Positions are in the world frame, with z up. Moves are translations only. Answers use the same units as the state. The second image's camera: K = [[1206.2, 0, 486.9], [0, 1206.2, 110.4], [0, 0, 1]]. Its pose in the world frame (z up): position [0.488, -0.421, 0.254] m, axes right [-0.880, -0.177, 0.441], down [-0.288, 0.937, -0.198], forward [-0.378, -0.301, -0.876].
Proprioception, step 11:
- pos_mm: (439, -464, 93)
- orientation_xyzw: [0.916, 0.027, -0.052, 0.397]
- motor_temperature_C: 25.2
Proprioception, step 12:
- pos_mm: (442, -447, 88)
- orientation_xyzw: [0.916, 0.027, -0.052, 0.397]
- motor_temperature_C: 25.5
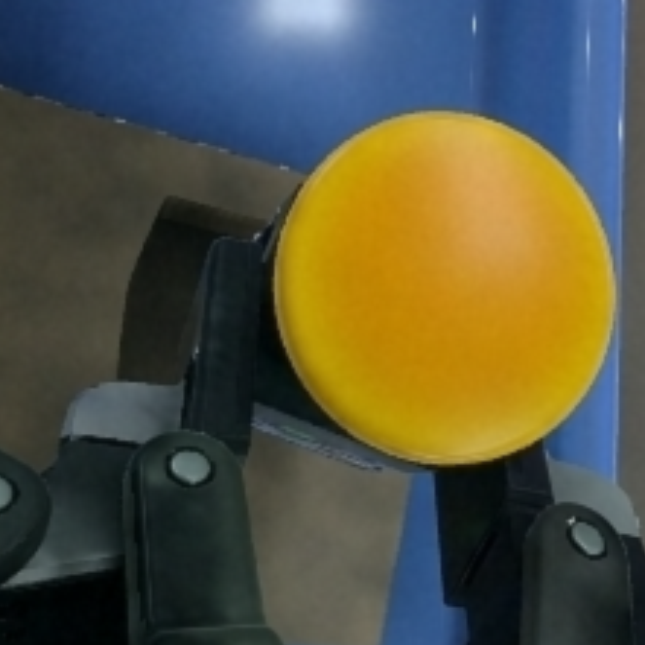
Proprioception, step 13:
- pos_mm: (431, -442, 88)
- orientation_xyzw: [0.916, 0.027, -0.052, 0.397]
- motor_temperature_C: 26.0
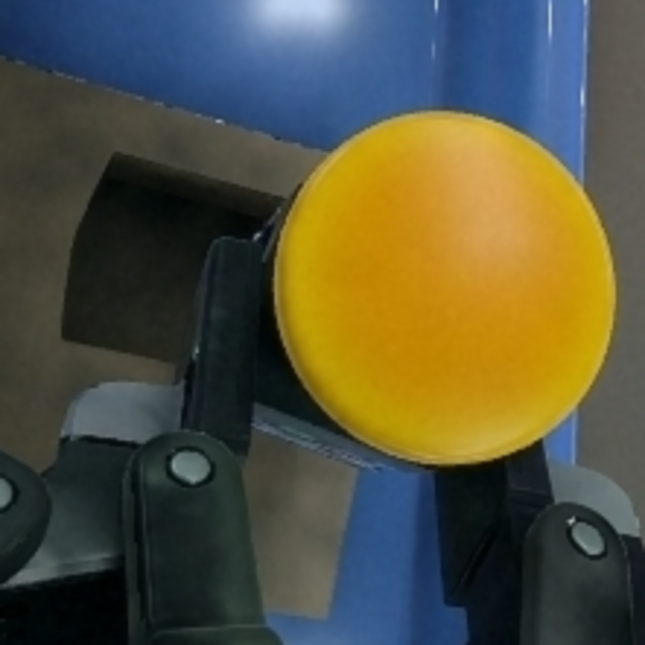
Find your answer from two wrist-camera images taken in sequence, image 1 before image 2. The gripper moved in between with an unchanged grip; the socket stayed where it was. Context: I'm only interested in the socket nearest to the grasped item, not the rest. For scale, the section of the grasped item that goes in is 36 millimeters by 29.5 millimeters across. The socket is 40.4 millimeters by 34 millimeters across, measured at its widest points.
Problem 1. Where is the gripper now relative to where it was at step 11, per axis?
(-8, 22, -5)
